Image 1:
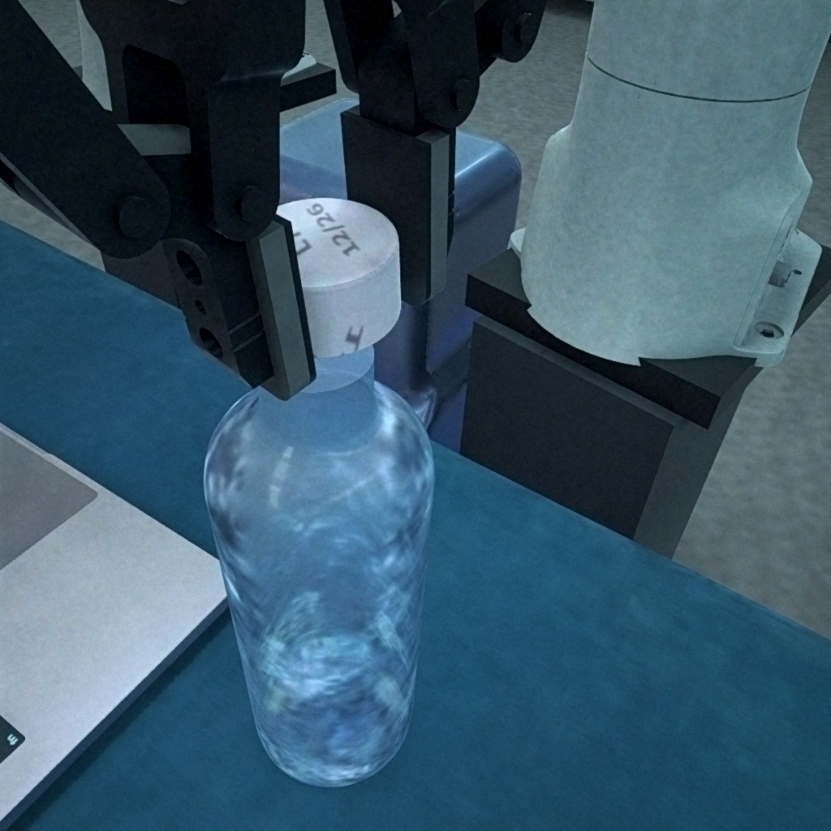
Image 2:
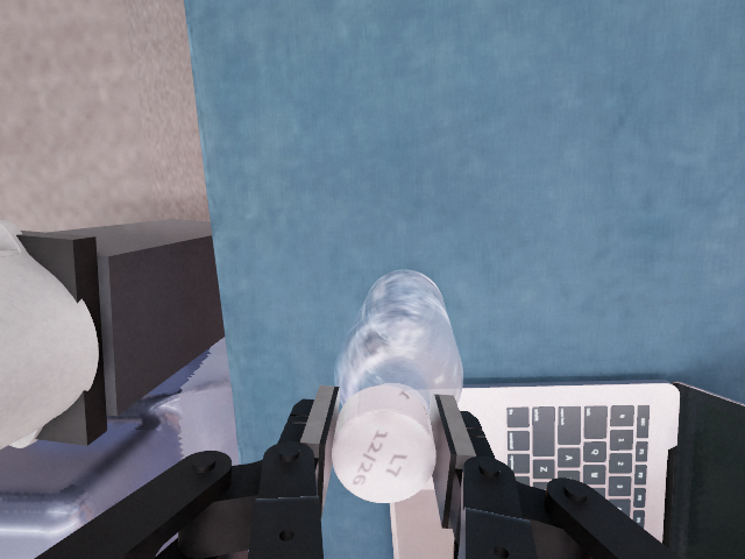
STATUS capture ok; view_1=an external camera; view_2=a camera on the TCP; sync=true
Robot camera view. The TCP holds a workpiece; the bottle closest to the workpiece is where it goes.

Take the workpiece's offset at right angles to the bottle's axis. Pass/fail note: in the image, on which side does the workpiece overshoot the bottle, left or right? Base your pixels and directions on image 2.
Left
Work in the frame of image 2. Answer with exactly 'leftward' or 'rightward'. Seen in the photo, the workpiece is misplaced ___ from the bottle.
leftward
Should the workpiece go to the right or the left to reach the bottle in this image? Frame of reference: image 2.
The right
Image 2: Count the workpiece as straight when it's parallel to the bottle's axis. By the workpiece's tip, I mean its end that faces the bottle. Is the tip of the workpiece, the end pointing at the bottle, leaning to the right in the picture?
No
